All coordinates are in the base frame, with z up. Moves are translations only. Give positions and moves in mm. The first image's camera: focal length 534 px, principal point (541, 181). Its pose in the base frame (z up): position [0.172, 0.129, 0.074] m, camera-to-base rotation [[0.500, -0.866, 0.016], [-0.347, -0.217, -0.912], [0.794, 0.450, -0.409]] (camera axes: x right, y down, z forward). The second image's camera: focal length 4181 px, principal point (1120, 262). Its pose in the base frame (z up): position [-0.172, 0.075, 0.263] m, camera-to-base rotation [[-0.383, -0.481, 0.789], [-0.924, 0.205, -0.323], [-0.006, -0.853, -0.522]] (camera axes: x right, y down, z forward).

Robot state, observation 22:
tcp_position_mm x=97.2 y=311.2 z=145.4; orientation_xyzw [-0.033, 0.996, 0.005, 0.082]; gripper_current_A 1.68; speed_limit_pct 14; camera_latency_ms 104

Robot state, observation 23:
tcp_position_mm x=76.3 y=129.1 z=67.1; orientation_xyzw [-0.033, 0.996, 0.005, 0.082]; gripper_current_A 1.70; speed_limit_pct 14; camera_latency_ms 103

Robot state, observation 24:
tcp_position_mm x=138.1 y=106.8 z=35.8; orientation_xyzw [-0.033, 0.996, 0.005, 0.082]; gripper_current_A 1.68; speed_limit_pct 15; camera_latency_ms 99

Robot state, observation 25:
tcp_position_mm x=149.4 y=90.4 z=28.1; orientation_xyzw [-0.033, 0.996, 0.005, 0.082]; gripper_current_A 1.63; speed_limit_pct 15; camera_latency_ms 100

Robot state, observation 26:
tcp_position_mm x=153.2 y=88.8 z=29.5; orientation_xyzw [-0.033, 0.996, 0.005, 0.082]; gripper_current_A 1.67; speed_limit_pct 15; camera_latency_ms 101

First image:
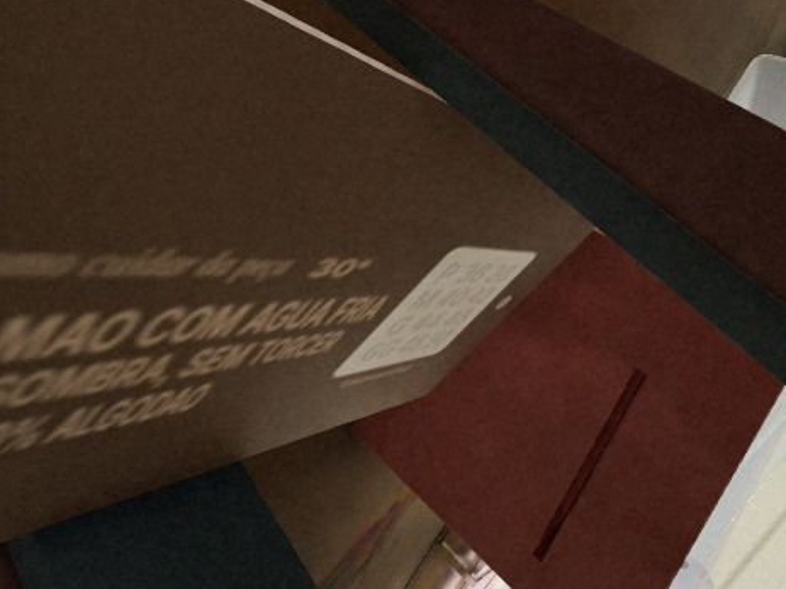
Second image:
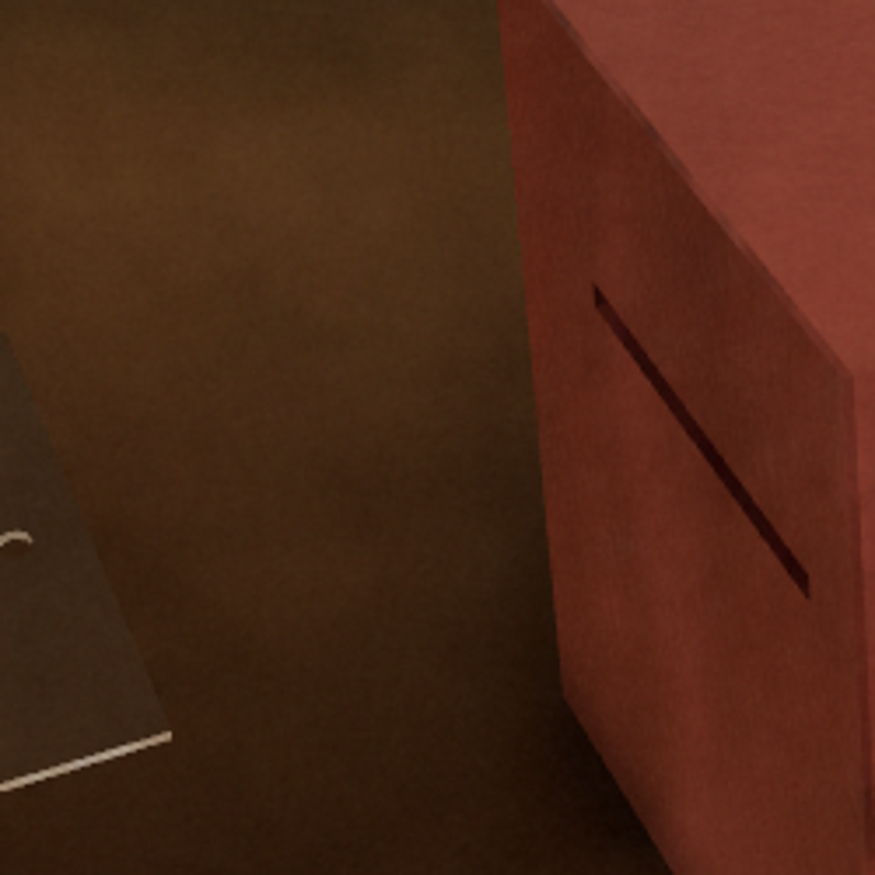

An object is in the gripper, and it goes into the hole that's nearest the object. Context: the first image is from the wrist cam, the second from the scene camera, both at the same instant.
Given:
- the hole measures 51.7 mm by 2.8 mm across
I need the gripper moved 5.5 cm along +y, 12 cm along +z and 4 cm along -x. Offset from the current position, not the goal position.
x=-40.0 y=55.0 z=120.0

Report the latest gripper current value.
1.67 A
